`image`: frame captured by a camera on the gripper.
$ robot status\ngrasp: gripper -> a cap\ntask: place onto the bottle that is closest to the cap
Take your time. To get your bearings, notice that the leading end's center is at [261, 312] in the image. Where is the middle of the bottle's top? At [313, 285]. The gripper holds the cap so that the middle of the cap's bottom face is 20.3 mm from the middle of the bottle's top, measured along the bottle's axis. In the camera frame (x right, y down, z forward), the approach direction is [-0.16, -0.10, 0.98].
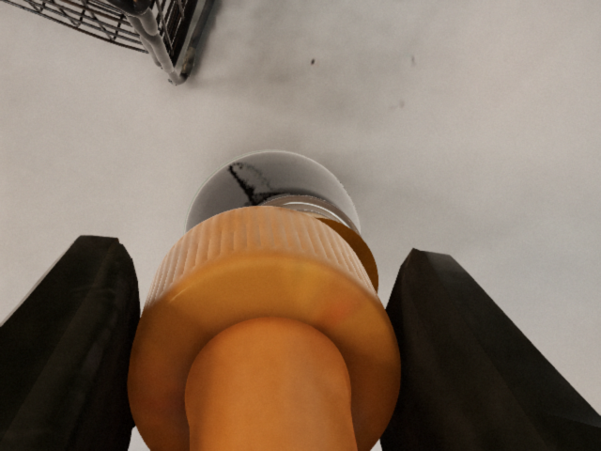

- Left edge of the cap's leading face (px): [148, 314]
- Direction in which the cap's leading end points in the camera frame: [-0.11, -0.25, 0.96]
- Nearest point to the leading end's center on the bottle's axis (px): [338, 314]
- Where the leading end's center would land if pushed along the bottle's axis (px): [252, 282]
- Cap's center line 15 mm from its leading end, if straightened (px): [272, 346]

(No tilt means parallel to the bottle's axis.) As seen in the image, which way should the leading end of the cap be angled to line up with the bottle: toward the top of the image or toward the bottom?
bottom

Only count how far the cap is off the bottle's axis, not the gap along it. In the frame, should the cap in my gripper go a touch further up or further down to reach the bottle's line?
down

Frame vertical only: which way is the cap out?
Toward the top

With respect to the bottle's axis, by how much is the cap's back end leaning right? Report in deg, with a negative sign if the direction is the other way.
-3

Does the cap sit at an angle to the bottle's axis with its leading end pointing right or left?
Right

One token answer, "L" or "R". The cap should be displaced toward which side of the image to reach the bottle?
R

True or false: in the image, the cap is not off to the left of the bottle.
False
